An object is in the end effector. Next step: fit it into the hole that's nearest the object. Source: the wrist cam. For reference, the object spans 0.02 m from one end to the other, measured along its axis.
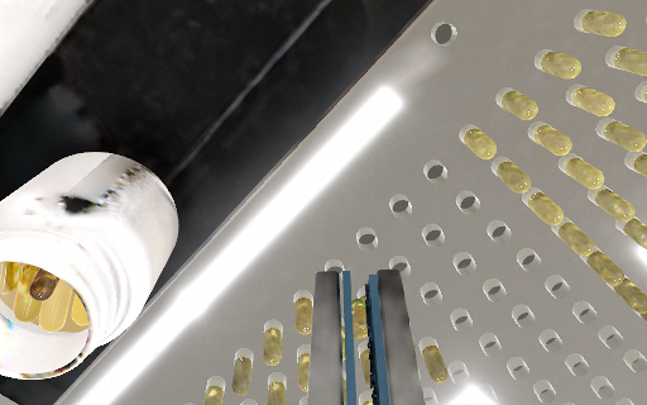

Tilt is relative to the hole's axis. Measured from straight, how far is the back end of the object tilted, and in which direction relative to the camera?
11°, toward the camera

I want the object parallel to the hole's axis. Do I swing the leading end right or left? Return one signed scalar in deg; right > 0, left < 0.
-3

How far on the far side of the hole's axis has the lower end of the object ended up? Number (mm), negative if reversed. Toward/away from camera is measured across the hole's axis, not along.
-1

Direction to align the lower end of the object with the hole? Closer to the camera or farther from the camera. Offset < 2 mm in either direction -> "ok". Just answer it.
ok

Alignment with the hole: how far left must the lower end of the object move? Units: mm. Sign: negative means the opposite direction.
5

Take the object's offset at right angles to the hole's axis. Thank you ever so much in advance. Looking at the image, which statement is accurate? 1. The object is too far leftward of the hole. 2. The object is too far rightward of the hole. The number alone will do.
2
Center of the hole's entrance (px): (335, 274)
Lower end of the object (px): (357, 305)
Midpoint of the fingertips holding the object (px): (358, 298)
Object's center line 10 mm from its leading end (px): (358, 317)
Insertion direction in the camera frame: [-0.05, -0.35, 0.93]
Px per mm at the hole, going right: 3.1
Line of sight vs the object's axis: 20 deg
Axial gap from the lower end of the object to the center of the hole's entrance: 23 mm
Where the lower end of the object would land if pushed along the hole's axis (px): (350, 268)
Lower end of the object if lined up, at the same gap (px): (340, 311)
